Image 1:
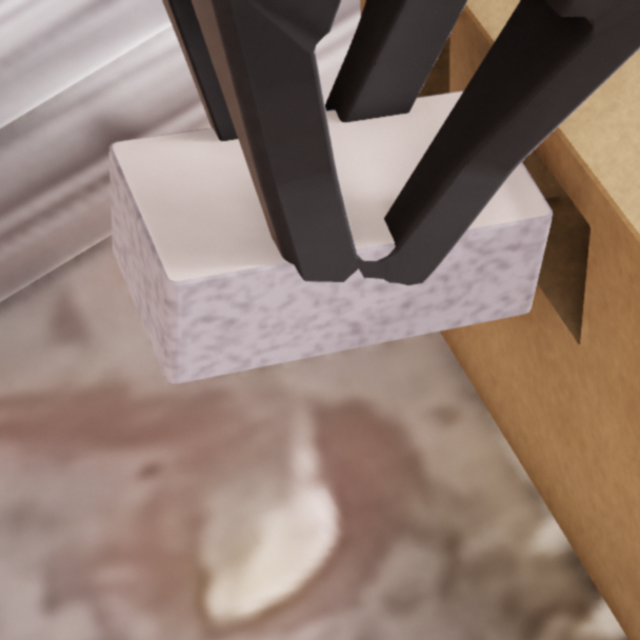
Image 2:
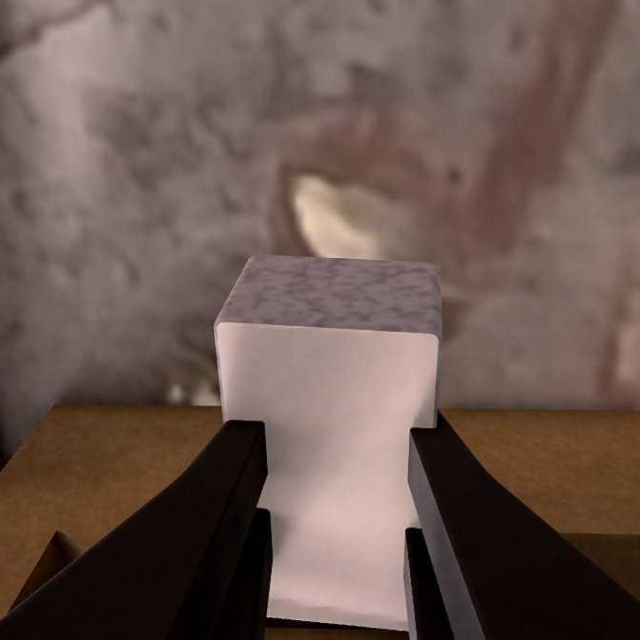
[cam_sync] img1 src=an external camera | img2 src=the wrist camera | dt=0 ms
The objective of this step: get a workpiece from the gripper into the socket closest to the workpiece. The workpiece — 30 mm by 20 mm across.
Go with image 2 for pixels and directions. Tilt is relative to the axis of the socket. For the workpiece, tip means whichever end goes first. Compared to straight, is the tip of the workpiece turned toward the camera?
No
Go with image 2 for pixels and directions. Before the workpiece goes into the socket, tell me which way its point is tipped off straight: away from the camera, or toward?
Away
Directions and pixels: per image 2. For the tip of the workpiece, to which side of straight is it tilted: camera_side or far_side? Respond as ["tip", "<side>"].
["tip", "far_side"]
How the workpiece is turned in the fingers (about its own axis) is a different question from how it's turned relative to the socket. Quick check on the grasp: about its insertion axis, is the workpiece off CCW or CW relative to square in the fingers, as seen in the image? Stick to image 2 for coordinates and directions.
CW
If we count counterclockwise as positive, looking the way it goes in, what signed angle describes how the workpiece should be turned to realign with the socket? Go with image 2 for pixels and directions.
4°
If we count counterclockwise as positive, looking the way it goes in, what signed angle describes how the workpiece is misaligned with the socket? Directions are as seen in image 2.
-4°
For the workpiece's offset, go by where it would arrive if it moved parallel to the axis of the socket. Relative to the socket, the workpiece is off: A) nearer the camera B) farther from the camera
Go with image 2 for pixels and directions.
A
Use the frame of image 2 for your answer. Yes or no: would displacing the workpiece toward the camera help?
No
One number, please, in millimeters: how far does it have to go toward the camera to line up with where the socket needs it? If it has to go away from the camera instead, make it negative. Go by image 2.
-5.4 mm
